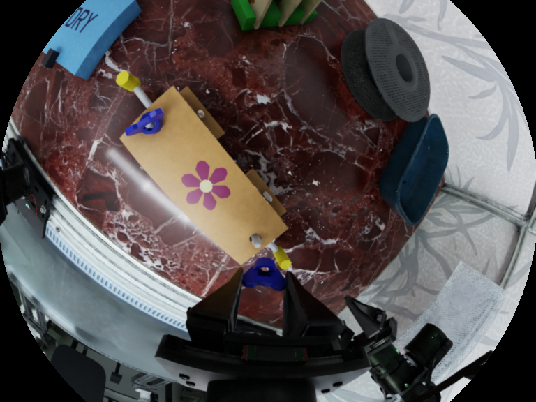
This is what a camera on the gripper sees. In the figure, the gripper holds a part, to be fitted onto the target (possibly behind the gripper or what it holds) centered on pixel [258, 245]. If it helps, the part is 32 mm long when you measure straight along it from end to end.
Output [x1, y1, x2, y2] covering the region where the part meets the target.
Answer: [220, 210, 320, 310]
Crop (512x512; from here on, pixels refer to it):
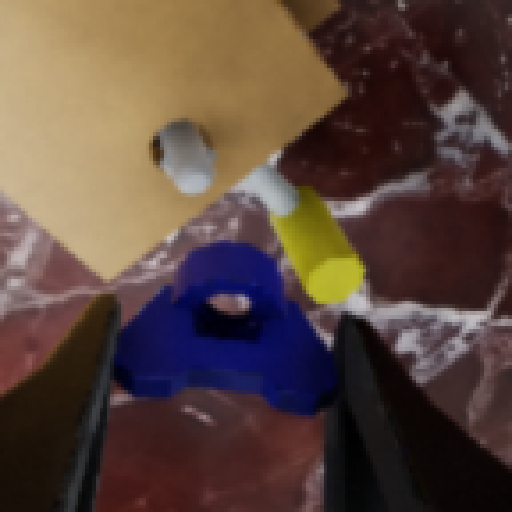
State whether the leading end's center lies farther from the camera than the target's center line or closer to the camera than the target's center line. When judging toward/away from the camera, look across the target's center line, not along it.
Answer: farther
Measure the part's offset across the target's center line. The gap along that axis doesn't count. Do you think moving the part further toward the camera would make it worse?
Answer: No
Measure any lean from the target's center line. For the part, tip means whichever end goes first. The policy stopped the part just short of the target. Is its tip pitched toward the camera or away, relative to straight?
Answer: Its tip is pitched away from the camera.
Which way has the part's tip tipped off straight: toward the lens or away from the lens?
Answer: Away from the lens, by 7°.
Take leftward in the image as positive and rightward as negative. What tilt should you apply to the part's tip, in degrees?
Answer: 14°
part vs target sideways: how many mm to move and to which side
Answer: 1.8 mm, right
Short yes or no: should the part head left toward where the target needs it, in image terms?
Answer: No
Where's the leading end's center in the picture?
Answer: (228, 284)
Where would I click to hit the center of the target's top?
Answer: (197, 183)
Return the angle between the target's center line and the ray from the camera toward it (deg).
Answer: 35 degrees
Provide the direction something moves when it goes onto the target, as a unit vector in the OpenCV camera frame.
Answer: [-0.26, -0.32, 0.91]
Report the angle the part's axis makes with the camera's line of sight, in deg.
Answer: 37 degrees
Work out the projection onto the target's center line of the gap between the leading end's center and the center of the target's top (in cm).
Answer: 2.98 cm
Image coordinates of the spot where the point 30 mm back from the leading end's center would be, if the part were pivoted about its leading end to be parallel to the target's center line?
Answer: (272, 392)
